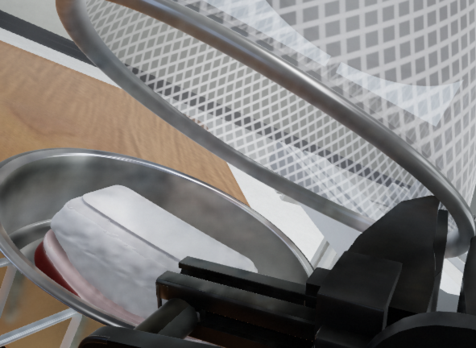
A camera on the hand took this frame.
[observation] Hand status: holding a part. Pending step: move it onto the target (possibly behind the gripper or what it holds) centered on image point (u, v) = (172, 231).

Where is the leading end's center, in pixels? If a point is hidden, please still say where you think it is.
(262, 155)

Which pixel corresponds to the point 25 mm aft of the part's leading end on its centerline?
(309, 77)

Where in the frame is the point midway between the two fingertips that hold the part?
(456, 251)

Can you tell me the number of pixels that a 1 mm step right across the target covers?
3.7

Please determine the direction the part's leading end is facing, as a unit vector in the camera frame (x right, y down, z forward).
[-0.49, 0.85, -0.20]

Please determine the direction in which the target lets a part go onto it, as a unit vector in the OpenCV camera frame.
[-0.46, 0.86, 0.21]

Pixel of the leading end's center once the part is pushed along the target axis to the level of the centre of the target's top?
(210, 257)

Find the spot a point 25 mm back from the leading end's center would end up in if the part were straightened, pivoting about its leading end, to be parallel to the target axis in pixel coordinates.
(306, 68)

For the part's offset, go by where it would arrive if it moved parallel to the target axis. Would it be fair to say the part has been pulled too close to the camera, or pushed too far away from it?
pulled

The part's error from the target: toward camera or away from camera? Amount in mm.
Toward camera, 4.5 mm.

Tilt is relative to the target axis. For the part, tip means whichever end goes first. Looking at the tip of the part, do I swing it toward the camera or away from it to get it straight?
Away

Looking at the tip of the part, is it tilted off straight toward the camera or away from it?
Toward

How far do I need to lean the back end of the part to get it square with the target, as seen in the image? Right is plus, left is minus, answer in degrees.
-5.1°
